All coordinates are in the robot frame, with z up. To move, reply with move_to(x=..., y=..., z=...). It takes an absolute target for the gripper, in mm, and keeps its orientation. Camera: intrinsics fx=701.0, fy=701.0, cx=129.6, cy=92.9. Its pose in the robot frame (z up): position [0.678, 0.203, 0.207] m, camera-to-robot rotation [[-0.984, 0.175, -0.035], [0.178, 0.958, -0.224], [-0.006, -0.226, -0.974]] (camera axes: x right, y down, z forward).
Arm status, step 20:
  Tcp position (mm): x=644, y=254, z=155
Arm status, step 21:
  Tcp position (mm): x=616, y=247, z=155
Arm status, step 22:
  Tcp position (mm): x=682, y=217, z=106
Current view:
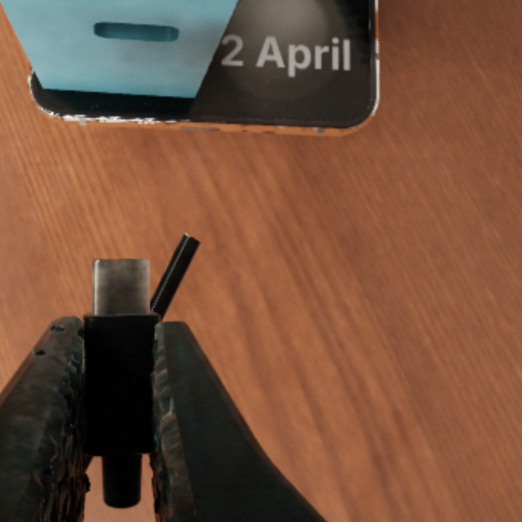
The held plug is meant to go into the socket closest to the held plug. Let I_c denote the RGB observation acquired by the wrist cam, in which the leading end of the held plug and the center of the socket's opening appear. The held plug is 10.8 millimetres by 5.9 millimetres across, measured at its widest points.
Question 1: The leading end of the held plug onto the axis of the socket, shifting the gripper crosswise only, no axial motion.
move_to(x=682, y=217, z=110)

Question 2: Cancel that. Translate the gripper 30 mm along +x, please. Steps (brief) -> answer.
Now at x=682, y=217, z=106
Move by x=30, y=0, z=0
x: 682 + 30 = 712
y: 217 + 0 = 217
z: 106 + 0 = 106
Answer: move_to(x=712, y=217, z=106)

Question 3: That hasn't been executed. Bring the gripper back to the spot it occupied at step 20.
move_to(x=644, y=254, z=155)
